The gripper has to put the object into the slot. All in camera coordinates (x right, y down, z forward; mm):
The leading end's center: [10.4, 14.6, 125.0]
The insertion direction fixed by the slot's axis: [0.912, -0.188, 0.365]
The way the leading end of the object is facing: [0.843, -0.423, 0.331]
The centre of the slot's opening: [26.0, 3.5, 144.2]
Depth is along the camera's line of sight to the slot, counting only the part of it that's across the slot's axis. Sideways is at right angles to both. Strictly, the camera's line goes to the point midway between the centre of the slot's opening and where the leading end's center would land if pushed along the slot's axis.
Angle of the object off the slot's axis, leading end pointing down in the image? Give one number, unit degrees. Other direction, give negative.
-14
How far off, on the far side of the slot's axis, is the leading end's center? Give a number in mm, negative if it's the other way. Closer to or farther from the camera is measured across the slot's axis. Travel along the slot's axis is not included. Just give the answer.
-10.5
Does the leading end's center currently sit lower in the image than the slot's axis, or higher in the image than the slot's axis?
Lower
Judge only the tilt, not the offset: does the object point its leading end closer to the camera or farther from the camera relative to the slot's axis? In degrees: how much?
Closer, 3°
